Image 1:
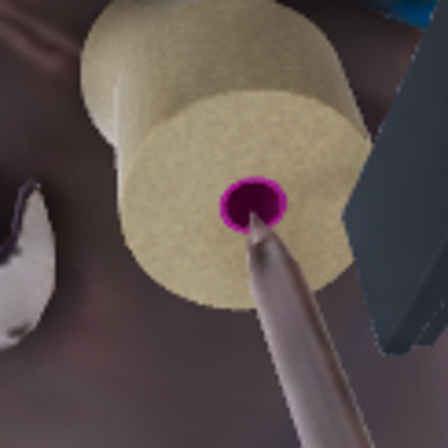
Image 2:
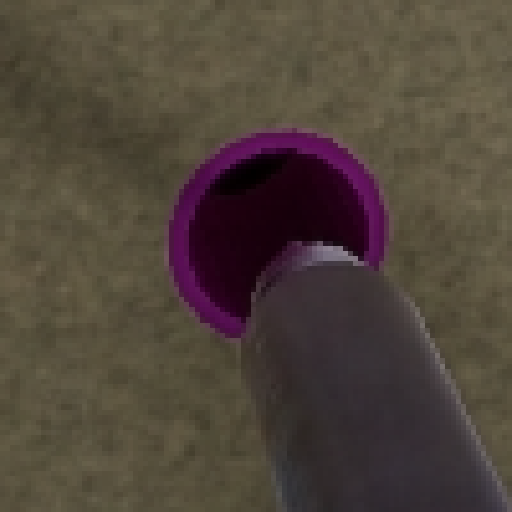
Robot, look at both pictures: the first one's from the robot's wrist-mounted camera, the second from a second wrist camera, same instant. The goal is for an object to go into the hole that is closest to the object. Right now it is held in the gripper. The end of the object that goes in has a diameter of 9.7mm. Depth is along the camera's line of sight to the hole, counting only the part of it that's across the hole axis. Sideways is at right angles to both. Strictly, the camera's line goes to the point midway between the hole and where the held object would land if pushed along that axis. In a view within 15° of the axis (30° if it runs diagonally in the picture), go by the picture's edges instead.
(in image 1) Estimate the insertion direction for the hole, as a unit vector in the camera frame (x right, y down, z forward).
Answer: [-0.15, -0.46, 0.88]

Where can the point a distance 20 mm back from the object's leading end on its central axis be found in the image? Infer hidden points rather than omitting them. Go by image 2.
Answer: (332, 350)

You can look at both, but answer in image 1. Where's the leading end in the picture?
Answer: (252, 213)

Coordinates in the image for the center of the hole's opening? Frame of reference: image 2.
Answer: (278, 238)

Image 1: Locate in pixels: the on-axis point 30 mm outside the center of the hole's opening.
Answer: (275, 304)

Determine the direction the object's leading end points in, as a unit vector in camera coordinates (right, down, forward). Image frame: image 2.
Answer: [-0.19, -0.06, 0.98]

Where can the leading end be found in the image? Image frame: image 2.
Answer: (292, 250)

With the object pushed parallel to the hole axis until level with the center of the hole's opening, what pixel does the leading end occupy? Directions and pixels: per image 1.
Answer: (251, 207)

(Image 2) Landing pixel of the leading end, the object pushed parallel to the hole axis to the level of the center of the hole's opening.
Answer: (287, 238)

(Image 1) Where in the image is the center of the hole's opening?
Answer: (253, 205)

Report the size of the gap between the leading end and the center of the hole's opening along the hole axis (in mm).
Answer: 2

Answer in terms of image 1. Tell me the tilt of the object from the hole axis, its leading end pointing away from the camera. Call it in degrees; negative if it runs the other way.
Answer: -1

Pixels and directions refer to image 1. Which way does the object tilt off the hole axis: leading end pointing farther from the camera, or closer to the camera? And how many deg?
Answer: 1 deg closer

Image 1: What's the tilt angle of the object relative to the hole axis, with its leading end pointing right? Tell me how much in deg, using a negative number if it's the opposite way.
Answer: -4

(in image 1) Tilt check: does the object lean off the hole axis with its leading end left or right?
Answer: left

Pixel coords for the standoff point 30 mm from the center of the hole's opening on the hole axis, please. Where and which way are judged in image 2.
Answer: (363, 427)

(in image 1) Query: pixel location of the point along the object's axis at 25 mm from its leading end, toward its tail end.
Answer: (282, 294)
